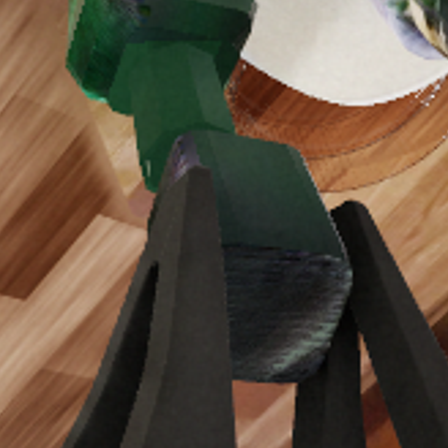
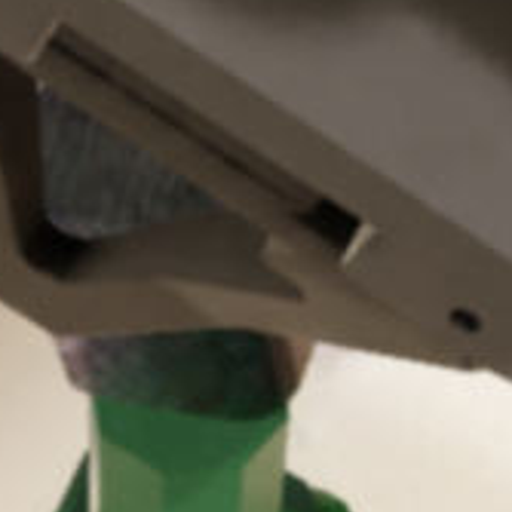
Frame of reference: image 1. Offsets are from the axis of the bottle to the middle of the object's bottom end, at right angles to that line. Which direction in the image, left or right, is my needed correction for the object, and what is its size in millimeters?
Left, 5.6 mm
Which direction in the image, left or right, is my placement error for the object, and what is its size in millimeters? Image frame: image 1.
Right, 5.6 mm
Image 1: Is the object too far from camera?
Yes
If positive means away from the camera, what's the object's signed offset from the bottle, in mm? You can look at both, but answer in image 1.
+2.6 mm
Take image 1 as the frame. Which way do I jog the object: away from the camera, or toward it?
toward
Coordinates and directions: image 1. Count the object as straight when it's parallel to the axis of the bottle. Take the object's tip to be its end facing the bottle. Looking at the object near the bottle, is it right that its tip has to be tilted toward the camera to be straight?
Yes
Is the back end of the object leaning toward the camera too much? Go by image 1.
Yes
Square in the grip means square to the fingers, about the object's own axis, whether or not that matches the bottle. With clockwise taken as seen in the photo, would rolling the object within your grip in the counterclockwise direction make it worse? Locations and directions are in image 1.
Yes
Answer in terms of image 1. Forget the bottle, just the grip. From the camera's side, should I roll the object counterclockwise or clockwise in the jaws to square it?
clockwise
